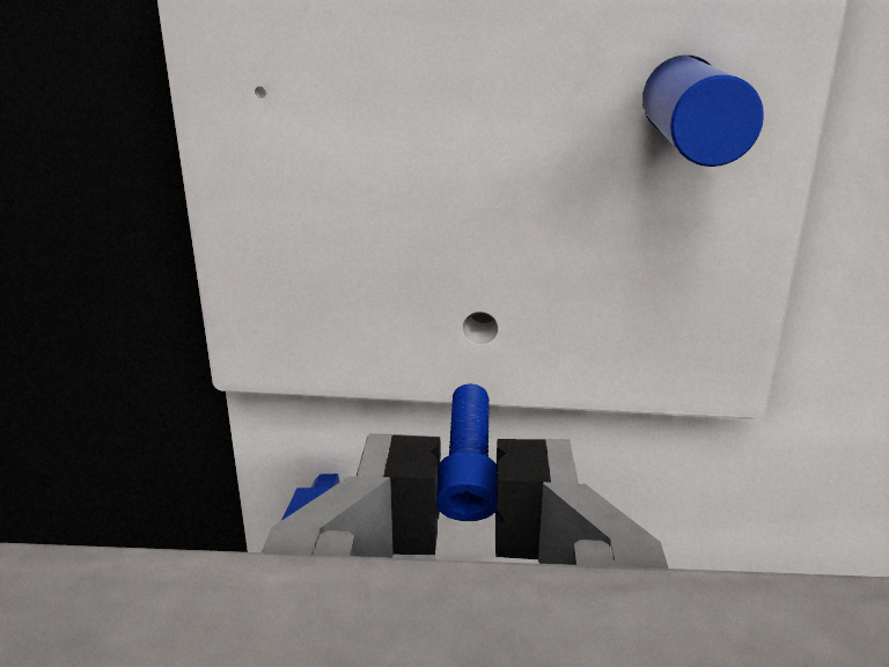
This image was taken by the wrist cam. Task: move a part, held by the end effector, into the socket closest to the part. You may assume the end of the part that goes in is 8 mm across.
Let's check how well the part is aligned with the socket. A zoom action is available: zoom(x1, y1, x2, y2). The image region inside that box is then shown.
zoom(330, 260, 600, 530)
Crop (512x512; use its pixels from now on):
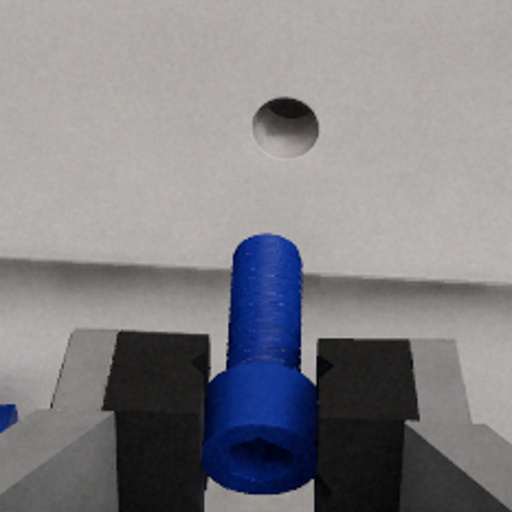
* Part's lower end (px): x=267, y=257
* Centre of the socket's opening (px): x=285, y=129
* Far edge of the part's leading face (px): x=262, y=281
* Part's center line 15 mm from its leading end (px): x=263, y=359
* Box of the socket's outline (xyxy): [253, 98, 317, 159]
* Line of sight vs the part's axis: 47 degrees
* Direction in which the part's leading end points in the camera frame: [0.05, -0.67, 0.74]
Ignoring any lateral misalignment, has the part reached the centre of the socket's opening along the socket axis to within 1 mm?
No
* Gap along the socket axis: 33.2 mm
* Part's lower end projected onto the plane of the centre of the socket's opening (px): x=286, y=140
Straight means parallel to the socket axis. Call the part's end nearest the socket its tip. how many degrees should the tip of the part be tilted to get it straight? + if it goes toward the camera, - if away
-18°
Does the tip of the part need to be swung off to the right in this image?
Yes.
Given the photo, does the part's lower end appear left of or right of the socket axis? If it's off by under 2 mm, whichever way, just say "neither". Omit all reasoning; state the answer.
neither
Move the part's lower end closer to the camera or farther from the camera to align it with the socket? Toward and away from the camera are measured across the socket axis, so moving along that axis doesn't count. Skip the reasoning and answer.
Closer
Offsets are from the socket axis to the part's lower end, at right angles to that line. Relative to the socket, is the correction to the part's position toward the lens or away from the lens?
Toward the lens
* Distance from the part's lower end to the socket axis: 1.7 mm
